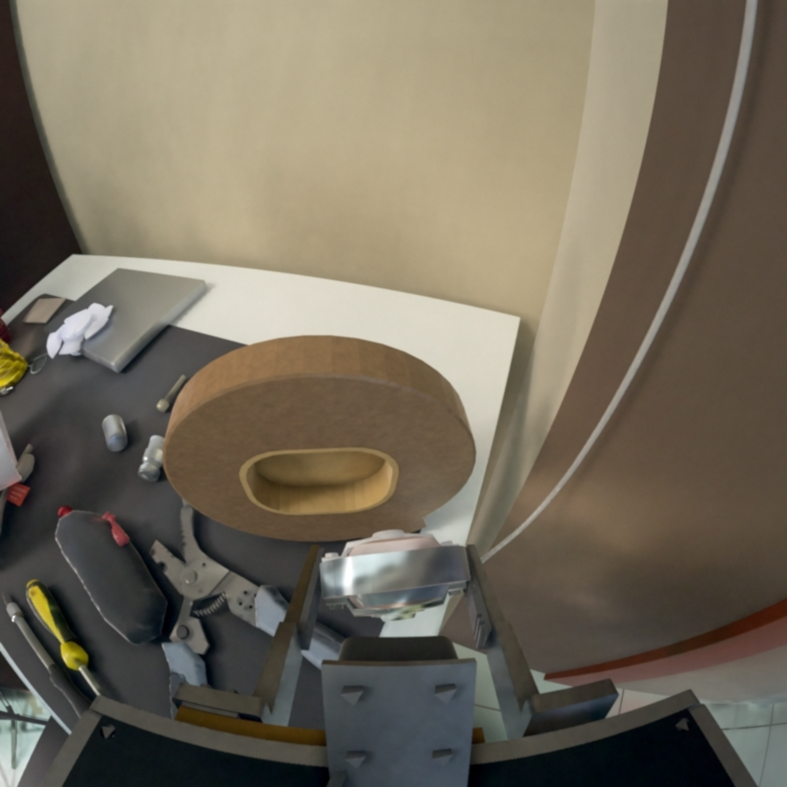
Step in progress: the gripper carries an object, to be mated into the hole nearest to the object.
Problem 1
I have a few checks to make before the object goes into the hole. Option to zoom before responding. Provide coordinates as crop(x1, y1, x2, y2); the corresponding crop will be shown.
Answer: crop(90, 300, 560, 770)
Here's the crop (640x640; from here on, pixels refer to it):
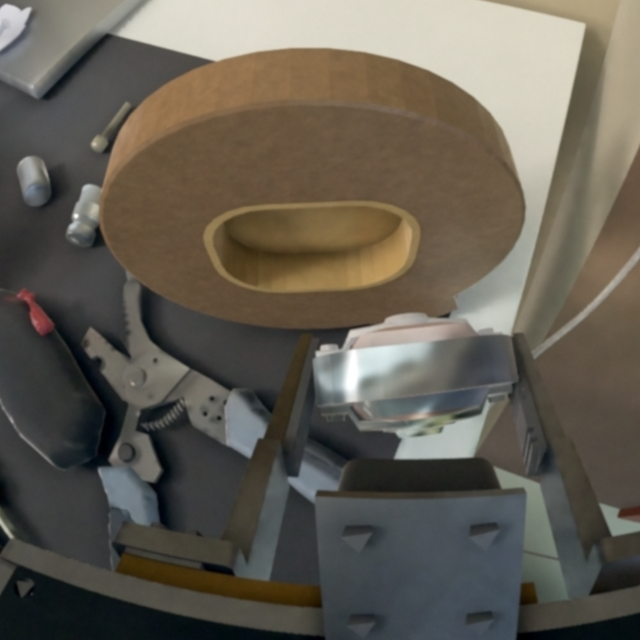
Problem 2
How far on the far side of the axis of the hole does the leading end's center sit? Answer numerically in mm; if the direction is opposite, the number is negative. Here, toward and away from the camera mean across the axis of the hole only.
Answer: 4.6
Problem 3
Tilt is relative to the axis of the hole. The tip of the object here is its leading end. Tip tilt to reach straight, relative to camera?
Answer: 11° away from the camera.
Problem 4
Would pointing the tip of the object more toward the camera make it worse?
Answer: Yes
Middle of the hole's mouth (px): [313, 253]
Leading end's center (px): [405, 317]
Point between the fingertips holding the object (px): [412, 351]
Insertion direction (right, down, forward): [-0.13, -0.74, 0.66]
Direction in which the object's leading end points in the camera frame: [-0.12, -0.86, 0.50]
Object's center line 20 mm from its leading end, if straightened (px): [413, 376]
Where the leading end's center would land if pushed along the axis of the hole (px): [397, 253]
